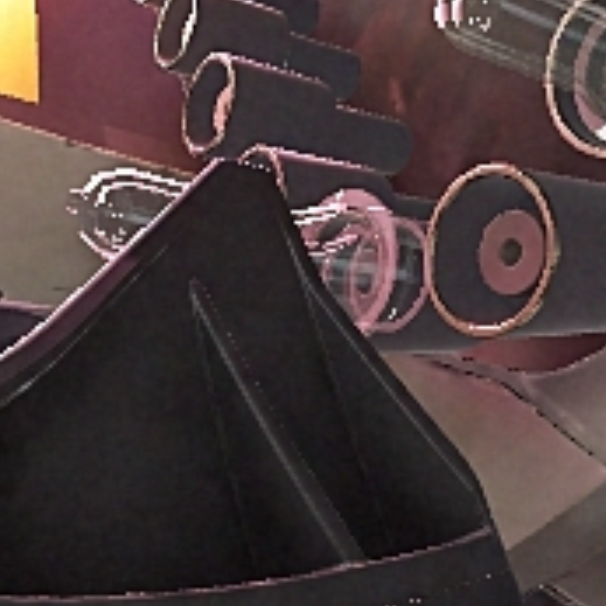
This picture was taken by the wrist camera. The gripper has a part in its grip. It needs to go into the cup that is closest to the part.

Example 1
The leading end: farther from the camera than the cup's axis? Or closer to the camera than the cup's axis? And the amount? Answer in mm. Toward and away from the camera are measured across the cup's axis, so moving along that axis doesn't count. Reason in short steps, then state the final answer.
Leading end at [388, 274], cup at [484, 250]
Gap along the axis ≈ 18.7 mm
Pushed straight in, it lands at [450, 278]
Its miss has a component of 31.1 px farther from the camera
Scale that way ≈ 3.29 px/mm
Offset = 31.1 / 3.29 = 9.5 mm
Final answer: 9.5 mm farther

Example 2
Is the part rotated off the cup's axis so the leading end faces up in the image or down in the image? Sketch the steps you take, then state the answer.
Leading end at [388, 274]
50 mm back along its center line: [176, 229]
If it were straight, that would be at [169, 248]
The difference has a component of 19.9 px up in the image
At about 5.64 px/mm, that's 19.9 / 5.64 = 3.5 mm
Its back end leans asin(3.5 / 50) = 4° that way, so its leading end points down in the image
Final answer: down
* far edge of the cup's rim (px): [430, 247]
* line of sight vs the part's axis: 48 degrees
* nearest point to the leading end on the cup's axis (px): [422, 244]
